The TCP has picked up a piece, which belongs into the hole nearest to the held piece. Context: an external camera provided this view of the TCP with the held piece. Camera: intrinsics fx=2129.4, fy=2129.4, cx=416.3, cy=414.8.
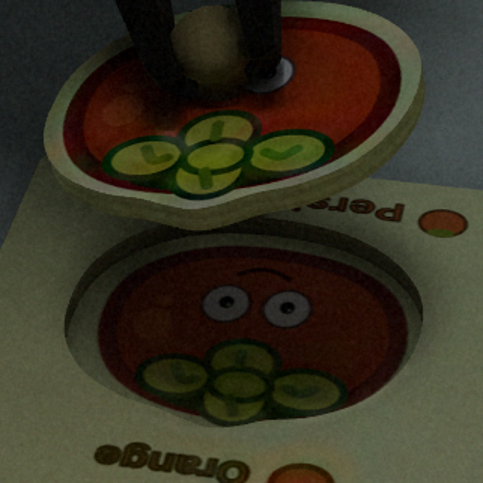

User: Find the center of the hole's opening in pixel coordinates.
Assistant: (244, 313)

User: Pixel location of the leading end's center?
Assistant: (237, 119)

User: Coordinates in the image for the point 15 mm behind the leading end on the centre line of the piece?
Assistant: (213, 31)

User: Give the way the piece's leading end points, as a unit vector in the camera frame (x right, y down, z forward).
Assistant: [0.16, 0.70, 0.69]

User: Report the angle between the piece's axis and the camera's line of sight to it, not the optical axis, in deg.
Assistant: 55°

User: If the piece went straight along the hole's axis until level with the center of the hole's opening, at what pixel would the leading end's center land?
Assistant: (246, 322)

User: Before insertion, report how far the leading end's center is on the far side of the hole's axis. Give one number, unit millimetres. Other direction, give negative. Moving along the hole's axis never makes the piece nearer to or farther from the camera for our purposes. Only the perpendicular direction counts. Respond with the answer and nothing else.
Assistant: -2.1

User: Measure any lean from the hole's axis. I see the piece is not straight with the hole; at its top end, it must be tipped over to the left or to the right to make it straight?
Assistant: It must be tipped to the right.

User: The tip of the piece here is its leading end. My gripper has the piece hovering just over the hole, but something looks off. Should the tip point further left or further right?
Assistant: Further left.

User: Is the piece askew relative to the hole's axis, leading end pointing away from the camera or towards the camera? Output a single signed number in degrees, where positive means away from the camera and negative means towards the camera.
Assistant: -1

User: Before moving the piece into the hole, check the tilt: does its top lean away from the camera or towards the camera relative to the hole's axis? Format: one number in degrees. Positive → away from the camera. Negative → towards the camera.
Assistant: 1
